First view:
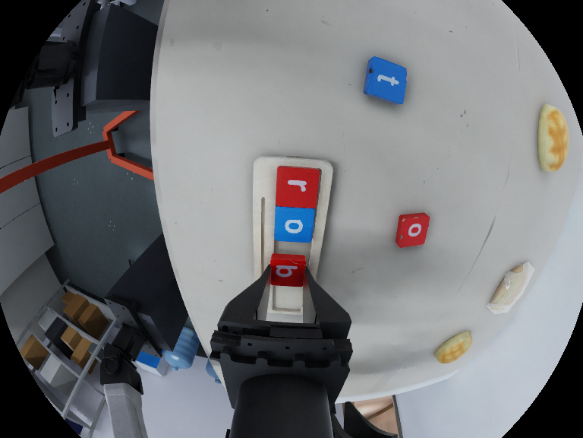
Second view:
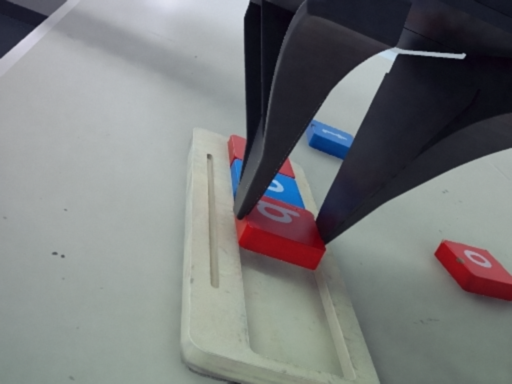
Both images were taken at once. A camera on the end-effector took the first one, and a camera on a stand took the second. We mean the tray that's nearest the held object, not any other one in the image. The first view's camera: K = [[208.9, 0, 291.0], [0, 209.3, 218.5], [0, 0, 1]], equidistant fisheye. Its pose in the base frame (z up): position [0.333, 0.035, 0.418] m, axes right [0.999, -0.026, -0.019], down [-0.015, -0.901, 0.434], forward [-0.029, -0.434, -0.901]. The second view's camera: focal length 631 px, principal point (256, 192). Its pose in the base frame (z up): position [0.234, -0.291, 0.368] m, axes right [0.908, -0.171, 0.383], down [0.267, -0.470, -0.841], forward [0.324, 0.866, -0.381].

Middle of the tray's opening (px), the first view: (289, 279)
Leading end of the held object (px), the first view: (287, 267)
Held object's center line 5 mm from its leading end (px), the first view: (287, 271)
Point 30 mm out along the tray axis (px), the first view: (289, 301)
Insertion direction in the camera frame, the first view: [0.02, -0.43, 0.90]
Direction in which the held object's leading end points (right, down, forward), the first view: [0.01, -0.43, 0.91]
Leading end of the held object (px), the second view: (273, 238)
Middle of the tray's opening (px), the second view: (283, 268)
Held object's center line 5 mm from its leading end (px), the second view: (278, 227)
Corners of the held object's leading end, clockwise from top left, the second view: (232, 206), (303, 229), (317, 272), (238, 247)
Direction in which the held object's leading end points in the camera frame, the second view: [-0.39, 0.84, 0.37]
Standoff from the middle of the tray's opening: 2.1 mm
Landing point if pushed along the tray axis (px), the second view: (270, 242)
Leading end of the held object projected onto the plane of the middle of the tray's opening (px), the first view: (287, 266)
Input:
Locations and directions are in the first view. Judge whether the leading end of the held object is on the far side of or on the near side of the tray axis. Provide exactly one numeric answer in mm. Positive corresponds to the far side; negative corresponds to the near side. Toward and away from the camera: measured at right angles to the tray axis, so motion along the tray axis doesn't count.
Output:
-17.0
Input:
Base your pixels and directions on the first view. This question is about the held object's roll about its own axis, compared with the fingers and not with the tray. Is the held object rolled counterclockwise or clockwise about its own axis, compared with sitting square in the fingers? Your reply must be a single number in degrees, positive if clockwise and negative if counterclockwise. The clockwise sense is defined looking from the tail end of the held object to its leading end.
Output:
-1
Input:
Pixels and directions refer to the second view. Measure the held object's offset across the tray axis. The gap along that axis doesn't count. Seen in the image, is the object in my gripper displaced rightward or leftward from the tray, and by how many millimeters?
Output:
Leftward, 8.5 mm
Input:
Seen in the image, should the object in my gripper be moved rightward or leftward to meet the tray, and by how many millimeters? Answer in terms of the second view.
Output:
Rightward, 8.5 mm
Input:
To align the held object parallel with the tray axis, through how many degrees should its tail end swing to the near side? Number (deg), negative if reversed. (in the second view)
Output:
+1
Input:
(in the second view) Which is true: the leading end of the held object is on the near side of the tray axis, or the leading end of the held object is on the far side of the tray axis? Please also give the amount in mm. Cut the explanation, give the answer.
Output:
Far side, 14.9 mm
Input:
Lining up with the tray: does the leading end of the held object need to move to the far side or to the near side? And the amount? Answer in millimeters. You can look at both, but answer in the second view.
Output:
Near side, 14.9 mm
